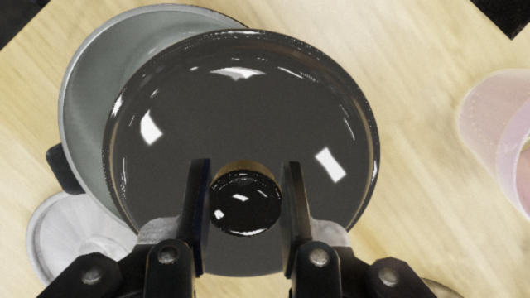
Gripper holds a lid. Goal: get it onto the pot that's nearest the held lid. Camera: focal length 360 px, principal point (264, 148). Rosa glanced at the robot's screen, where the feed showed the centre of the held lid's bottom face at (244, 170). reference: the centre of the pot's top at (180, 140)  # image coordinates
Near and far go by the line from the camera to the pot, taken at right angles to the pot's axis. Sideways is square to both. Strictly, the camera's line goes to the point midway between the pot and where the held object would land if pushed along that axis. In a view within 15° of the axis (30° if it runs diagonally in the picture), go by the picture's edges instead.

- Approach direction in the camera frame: [0.07, -0.34, 0.94]
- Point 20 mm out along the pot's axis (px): (166, 154)
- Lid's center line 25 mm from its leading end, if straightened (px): (236, 196)
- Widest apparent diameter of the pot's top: 262 px
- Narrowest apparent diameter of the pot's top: 233 px
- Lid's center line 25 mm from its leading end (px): (244, 201)
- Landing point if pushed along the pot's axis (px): (248, 157)
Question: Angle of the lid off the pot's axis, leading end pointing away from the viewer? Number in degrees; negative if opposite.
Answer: 0
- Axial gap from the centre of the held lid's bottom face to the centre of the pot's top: 16 mm
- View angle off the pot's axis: 25°
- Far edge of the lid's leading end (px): (183, 263)
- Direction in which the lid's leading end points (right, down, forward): [-0.05, -0.41, 0.91]
